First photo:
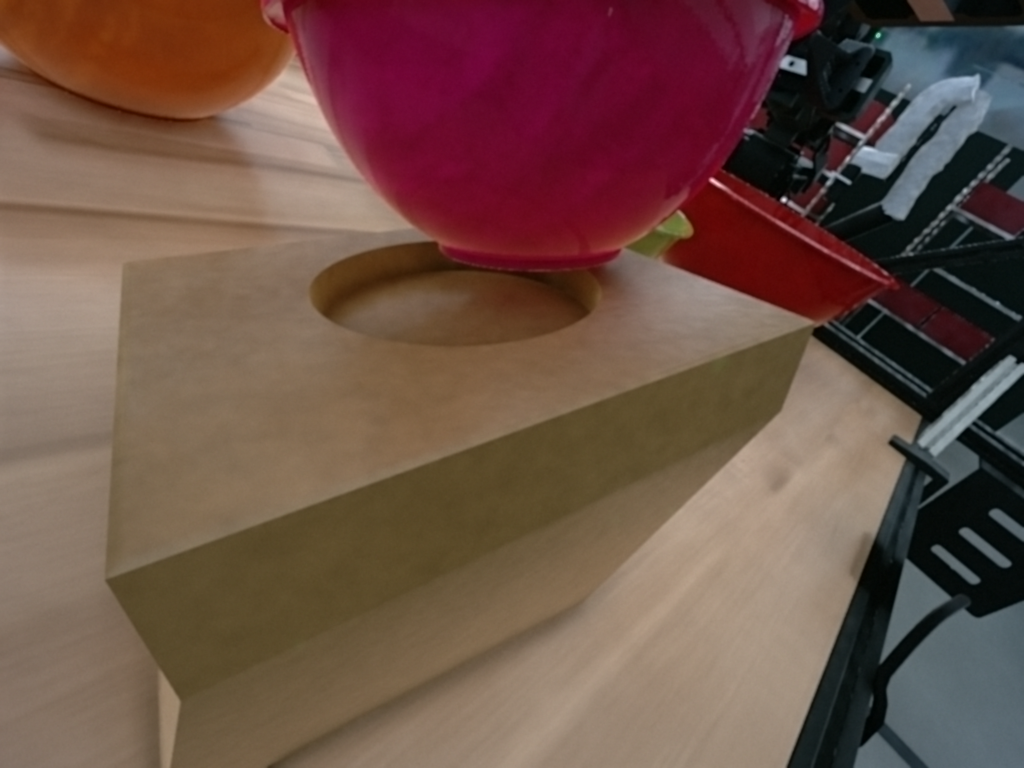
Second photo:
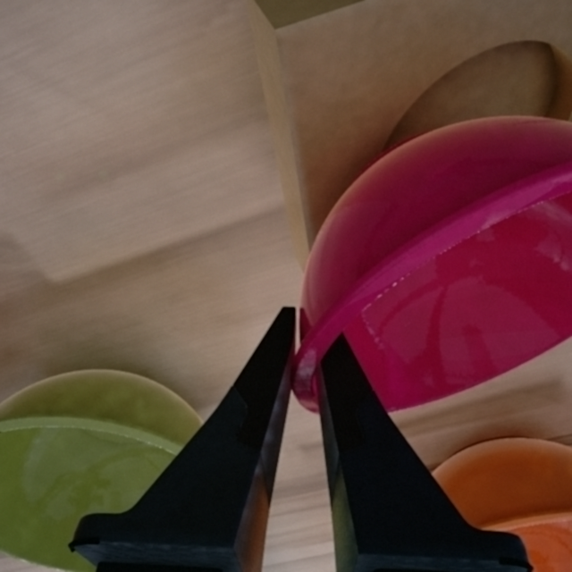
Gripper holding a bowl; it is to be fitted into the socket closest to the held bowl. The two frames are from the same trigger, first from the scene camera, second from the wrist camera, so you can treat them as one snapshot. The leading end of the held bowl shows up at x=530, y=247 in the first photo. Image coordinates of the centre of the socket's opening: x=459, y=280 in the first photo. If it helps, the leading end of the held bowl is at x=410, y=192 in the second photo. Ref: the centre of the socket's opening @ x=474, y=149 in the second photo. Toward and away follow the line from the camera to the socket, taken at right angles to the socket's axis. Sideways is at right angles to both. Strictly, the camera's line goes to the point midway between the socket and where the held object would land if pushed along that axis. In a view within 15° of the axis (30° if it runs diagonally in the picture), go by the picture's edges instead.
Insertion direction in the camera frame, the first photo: [-0.04, 0.85, 0.53]
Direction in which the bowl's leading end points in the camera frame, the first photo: [-0.02, 0.89, 0.46]
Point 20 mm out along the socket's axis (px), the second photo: x=510, y=188
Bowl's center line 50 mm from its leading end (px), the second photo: x=491, y=318
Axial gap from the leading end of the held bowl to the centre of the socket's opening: 4.0 mm
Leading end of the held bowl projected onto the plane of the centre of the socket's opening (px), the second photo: x=405, y=184
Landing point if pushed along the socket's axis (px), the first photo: x=529, y=261

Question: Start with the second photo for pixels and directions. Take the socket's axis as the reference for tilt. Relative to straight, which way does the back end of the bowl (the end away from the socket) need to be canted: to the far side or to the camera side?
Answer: Camera side

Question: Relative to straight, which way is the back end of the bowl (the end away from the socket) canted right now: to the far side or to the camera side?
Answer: Far side

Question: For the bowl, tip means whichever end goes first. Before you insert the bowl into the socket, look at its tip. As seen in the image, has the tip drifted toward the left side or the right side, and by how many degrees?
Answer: The right side, 3 degrees

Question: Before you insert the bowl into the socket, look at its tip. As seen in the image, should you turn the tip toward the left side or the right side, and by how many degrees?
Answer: The left side, 3 degrees
